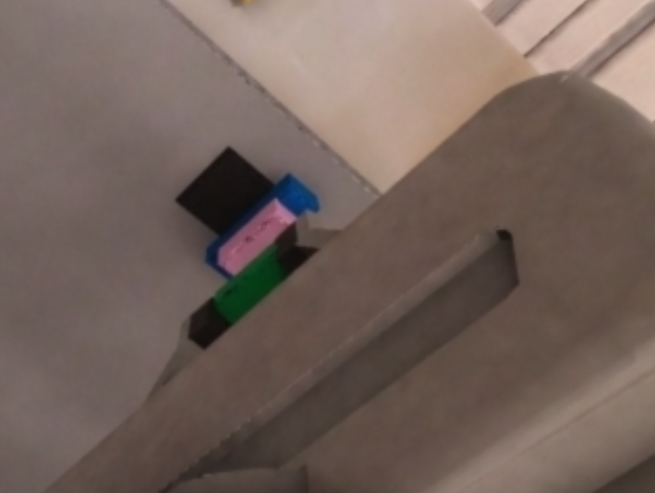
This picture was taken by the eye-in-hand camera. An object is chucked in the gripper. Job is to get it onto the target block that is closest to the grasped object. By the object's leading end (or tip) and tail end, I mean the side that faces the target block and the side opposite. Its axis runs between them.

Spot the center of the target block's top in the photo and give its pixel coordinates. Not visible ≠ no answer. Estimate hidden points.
(262, 253)
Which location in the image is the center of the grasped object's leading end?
(264, 279)
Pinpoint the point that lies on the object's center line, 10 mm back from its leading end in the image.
(262, 293)
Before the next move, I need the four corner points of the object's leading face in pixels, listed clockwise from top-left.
(215, 291), (282, 233), (315, 266), (248, 323)
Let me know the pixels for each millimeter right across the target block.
2.7
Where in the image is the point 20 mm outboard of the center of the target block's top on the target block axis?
(264, 286)
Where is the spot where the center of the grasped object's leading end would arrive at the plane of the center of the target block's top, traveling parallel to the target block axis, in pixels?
(262, 247)
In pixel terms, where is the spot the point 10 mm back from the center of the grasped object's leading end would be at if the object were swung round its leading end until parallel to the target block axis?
(265, 298)
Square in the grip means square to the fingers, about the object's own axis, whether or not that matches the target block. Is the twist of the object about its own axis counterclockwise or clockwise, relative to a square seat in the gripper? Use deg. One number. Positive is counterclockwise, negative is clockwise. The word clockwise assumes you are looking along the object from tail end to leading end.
-1
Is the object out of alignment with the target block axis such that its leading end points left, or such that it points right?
Right
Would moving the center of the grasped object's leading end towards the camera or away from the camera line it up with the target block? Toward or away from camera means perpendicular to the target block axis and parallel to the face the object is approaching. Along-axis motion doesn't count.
Away
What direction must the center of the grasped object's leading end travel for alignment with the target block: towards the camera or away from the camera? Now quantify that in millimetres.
2.4 mm away
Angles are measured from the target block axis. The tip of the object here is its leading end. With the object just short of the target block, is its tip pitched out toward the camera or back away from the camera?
Back away from the camera
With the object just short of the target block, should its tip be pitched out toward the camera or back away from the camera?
Out toward the camera
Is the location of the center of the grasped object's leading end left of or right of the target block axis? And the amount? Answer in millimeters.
0.2 mm right
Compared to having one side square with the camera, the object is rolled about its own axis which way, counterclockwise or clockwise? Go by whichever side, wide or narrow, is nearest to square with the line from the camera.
Clockwise
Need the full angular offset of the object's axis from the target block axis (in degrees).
12
